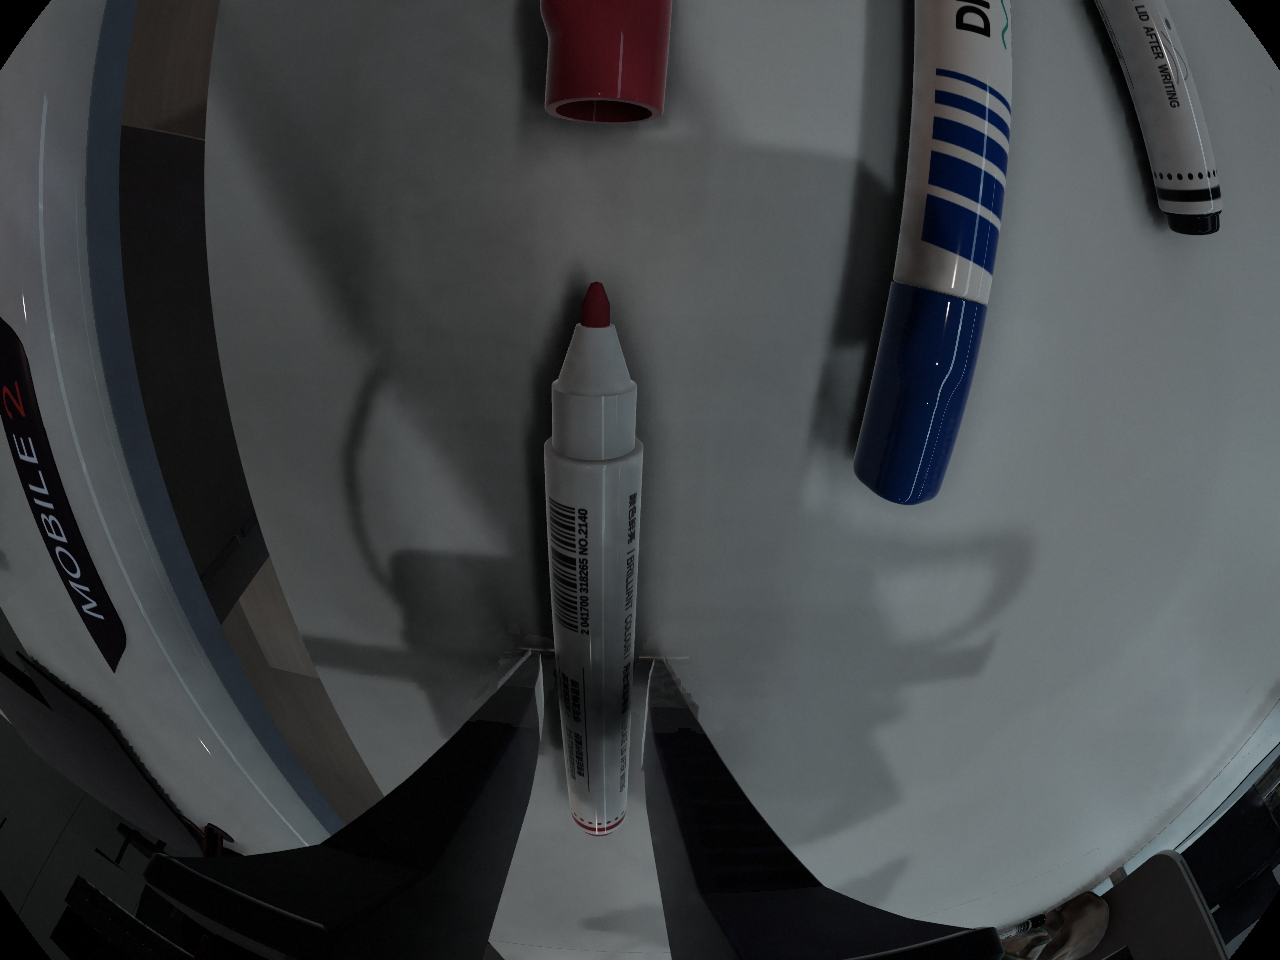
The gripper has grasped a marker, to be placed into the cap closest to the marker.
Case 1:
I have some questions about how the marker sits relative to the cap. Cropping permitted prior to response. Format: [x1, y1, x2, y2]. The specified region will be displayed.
[430, 0, 940, 510]
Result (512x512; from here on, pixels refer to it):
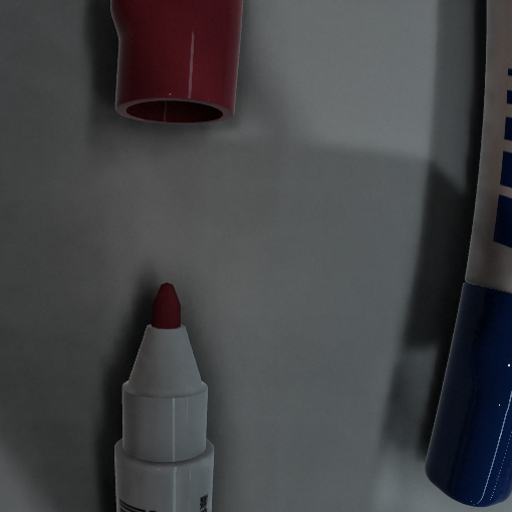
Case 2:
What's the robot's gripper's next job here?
It's lined up and straight, so slide it straight in.
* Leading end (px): [167, 282]
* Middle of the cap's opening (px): [174, 112]
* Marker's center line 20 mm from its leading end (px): [164, 422]
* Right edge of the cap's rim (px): [223, 115]
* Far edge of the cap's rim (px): [173, 122]
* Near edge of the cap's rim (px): [175, 100]
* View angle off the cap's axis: 76°
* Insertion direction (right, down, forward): [0.06, -0.90, -0.44]
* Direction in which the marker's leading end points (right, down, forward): [0.04, -0.90, -0.44]
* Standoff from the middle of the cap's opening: 23.0 mm
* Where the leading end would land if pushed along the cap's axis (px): [176, 115]
